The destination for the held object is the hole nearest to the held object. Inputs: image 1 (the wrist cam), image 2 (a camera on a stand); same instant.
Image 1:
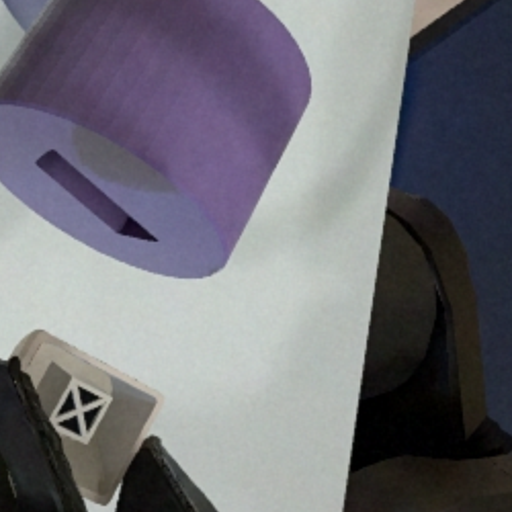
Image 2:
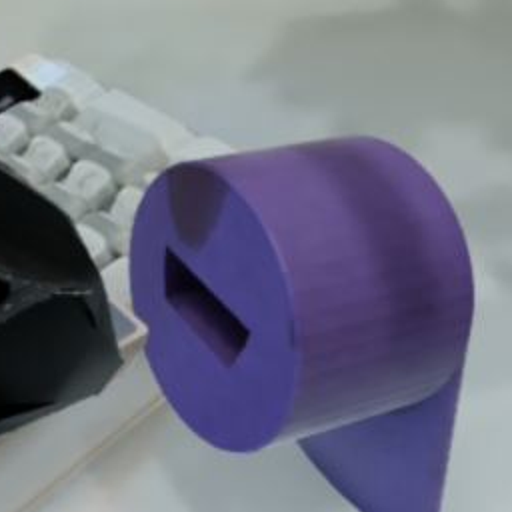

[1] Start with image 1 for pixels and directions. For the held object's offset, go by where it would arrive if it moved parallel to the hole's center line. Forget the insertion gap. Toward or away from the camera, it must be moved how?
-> Away from the camera
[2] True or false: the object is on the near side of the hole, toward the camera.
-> True
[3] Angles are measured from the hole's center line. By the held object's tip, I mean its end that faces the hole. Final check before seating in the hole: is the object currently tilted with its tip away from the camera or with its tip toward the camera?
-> It is tilted with its tip 14° toward the camera.
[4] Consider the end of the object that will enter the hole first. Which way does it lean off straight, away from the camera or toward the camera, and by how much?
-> Toward the camera, 14°
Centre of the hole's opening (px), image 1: (92, 198)
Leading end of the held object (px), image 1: (93, 355)
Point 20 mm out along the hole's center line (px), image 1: (29, 303)
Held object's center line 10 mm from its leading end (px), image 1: (58, 418)
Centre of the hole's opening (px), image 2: (200, 309)
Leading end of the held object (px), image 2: (99, 305)
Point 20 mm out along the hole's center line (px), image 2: (89, 335)
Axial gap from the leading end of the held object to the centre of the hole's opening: 23.3 mm
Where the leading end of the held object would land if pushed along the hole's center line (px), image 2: (240, 274)
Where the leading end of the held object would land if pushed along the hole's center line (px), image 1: (166, 223)
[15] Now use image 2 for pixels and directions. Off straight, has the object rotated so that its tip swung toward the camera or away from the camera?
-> Toward the camera
